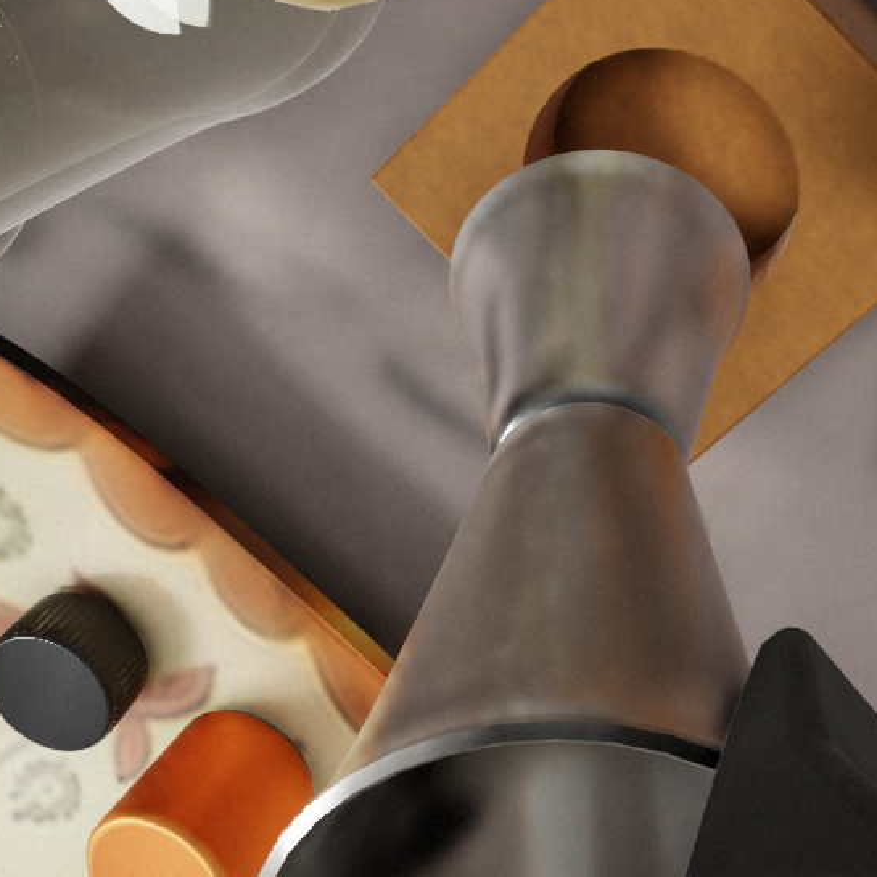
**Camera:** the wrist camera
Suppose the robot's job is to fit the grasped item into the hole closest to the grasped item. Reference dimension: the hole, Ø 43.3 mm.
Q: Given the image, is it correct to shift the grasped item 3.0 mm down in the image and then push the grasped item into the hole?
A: Not yet. That move goes the wrong way. Tilt the grasped item's back end 11° left and 12° up in the image, pivoting on its leading end. Move the grasped item 3.0 mm up in the image. Then push it straight in.
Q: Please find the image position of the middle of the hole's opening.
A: (658, 186)
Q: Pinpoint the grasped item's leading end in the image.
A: (600, 281)
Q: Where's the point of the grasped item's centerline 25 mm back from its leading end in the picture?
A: (593, 400)
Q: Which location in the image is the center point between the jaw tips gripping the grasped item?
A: (608, 845)
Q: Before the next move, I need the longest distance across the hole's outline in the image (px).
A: 282
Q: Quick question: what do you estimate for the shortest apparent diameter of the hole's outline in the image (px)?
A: 265
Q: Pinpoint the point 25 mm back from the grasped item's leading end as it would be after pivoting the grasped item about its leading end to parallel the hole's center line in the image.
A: (550, 357)
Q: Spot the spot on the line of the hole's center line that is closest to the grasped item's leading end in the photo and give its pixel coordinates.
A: (607, 260)
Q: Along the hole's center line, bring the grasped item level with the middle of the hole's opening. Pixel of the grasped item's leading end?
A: (652, 204)
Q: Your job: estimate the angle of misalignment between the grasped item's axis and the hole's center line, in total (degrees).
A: 16
